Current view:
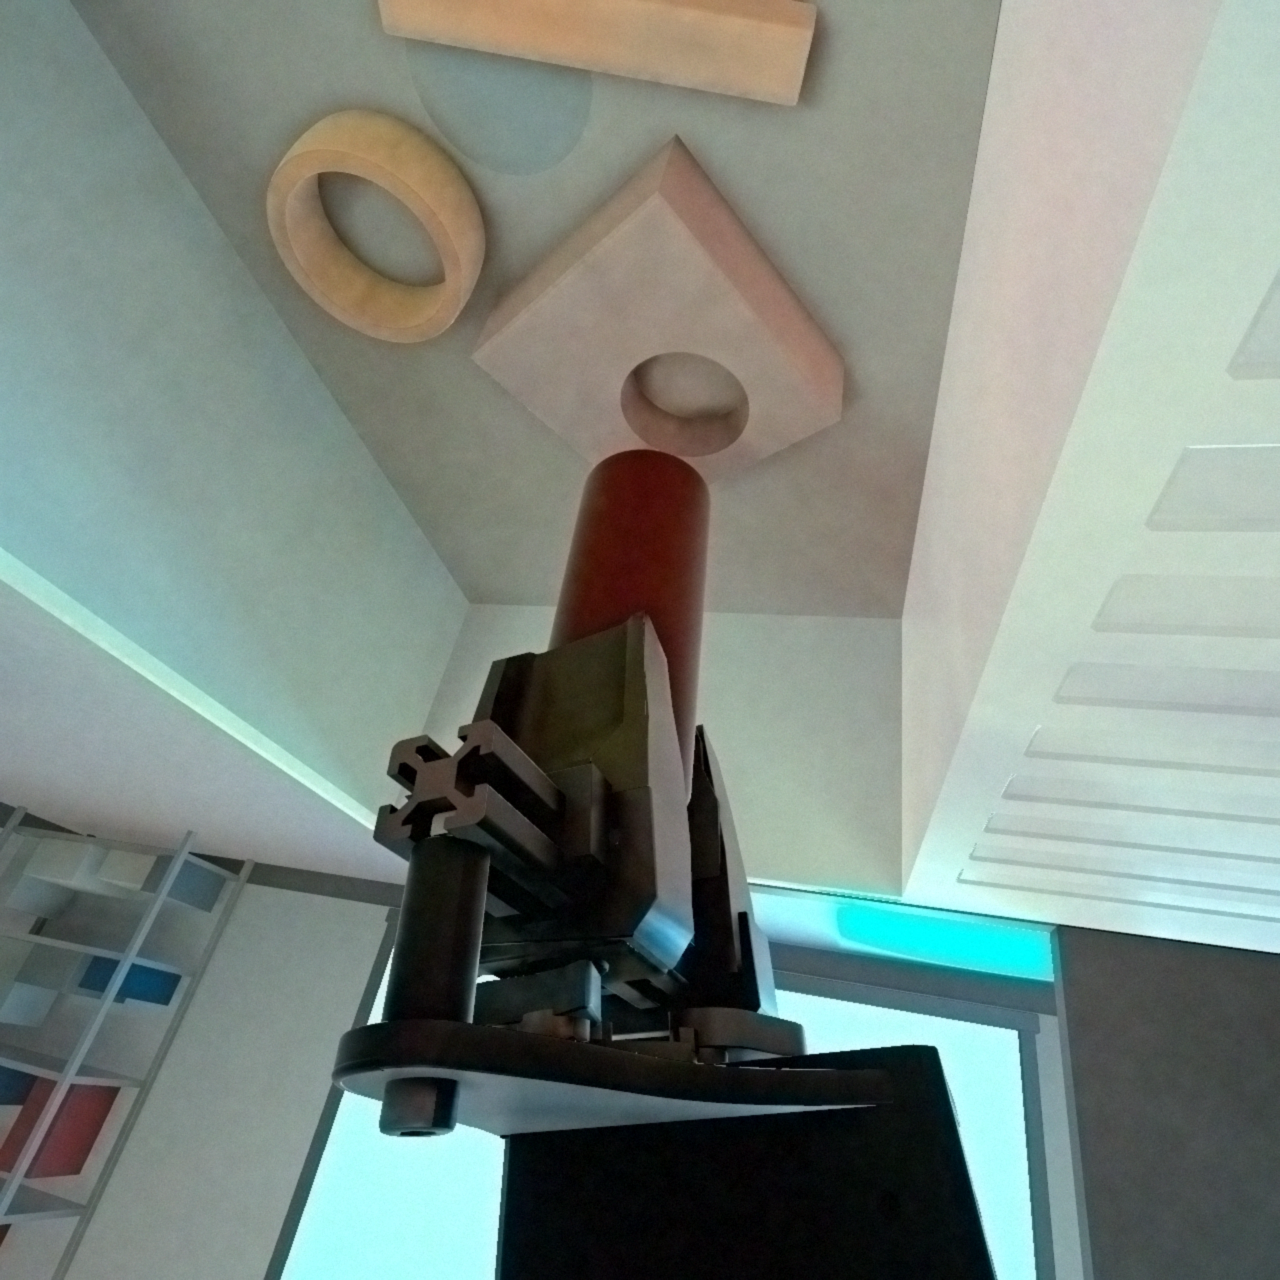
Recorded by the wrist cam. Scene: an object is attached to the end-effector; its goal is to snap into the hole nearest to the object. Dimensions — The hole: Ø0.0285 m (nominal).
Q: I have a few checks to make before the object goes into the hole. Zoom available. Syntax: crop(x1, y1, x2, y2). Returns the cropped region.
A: crop(420, 230, 890, 700)
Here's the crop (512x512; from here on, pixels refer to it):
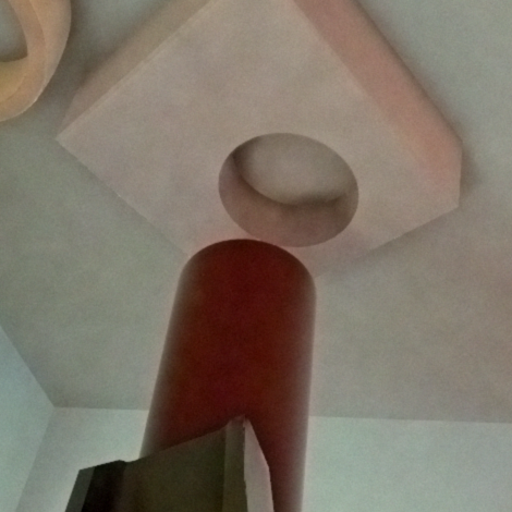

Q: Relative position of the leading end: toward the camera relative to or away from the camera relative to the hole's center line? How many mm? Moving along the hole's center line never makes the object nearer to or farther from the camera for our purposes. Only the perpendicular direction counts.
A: Away, 6.7 mm

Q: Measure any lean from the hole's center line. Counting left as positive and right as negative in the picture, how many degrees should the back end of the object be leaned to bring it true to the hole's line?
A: 4°

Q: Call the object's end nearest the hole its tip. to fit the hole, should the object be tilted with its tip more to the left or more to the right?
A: right

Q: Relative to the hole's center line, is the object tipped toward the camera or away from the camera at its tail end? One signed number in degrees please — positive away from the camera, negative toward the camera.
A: -6

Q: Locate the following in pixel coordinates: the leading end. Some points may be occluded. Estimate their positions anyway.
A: (247, 293)

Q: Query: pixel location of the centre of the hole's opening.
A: (287, 194)

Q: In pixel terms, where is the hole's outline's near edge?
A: (302, 135)

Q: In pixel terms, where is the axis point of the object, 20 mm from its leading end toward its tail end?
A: (236, 369)

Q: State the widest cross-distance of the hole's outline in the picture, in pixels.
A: 142 px

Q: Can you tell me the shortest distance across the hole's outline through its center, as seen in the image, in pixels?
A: 112 px

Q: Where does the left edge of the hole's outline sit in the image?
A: (218, 177)

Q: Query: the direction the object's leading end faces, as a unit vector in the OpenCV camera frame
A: [0.11, -0.80, 0.59]

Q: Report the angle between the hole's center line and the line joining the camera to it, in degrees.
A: 41 degrees

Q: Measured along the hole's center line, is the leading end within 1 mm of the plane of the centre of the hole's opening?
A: No

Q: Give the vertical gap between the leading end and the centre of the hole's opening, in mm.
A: 22.1 mm

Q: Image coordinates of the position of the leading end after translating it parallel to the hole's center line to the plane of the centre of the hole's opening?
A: (266, 215)

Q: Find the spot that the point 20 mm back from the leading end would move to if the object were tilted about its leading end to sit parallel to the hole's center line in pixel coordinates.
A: (227, 374)
